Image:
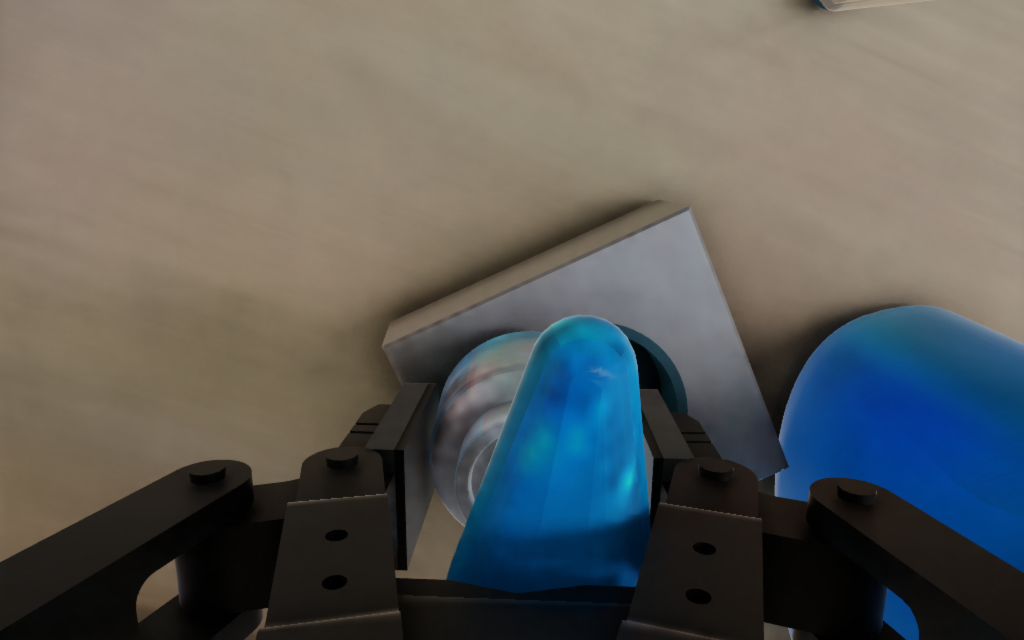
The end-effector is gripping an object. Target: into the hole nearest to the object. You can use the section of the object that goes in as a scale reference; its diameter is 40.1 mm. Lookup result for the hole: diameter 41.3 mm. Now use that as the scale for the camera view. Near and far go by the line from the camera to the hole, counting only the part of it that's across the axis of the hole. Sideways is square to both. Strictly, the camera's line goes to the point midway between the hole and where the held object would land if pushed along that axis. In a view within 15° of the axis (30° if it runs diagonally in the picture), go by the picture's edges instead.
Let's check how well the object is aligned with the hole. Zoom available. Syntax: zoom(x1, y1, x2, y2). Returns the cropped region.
zoom(160, 40, 760, 640)
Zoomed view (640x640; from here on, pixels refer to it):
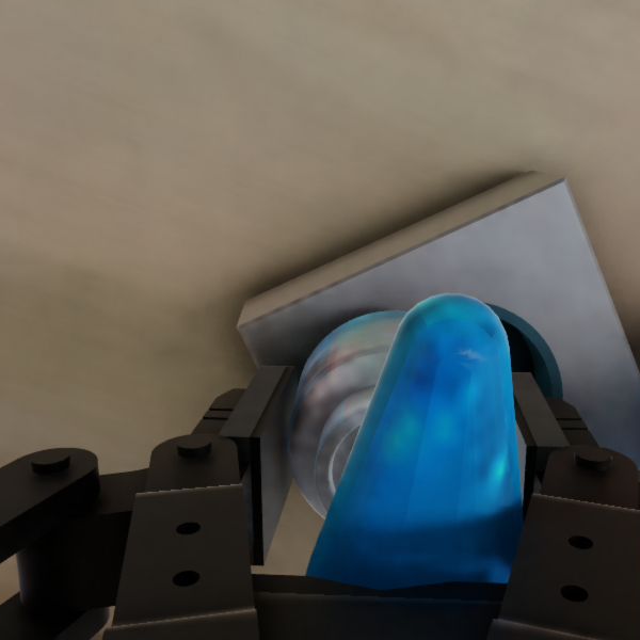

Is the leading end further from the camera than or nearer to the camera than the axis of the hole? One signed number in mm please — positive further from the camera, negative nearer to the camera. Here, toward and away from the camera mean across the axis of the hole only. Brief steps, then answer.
Leading end at (394, 403), hole at (458, 404)
Gap along the axis ≈ 5.0 mm
Pushed straight in, it lands at (391, 395)
Its miss has a component of 35.2 px nearer to the camera
Scale that way ≈ 4.38 px/mm
Offset = 35.2 / 4.38 = 8.0 mm
So: -8.0

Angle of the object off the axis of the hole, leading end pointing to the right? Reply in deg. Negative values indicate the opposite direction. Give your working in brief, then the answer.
Leading end at (394, 403)
50 mm back along its center line: (388, 534)
If it were straight, that would be at (433, 525)
The difference has a component of 44.6 px to the left
At about 6.97 px/mm, that's 44.6 / 6.97 = 6.4 mm
Its tail end leans asin(6.4 / 50) = 7° that way, so its leading end points to the right
So: 7

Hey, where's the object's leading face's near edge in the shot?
(355, 317)

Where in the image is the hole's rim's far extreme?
(492, 484)

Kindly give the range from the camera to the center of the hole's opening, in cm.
16.8 cm

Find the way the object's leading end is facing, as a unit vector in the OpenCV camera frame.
[0.04, -0.24, 0.97]

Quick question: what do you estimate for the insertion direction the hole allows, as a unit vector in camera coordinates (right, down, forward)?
[-0.09, -0.22, 0.97]
